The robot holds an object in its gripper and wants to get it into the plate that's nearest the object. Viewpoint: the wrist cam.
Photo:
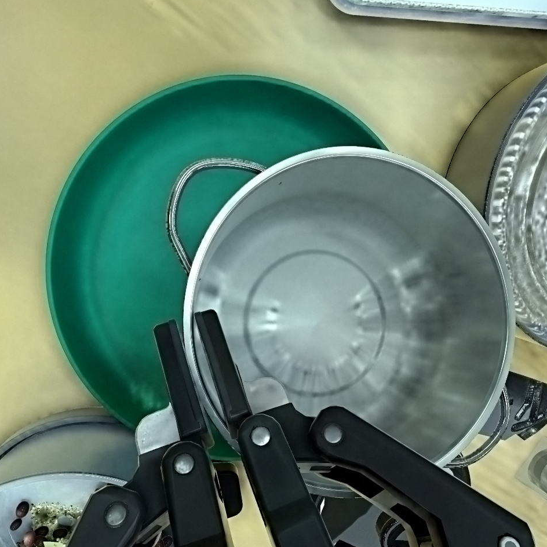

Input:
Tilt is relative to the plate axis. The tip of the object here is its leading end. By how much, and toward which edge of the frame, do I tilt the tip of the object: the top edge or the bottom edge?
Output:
13° toward the top edge
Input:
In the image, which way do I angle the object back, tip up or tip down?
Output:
Tip up
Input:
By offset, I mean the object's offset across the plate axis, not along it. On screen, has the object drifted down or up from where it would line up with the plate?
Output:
Down
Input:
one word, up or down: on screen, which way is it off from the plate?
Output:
down
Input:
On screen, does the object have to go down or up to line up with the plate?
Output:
Up
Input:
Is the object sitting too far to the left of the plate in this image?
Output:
No
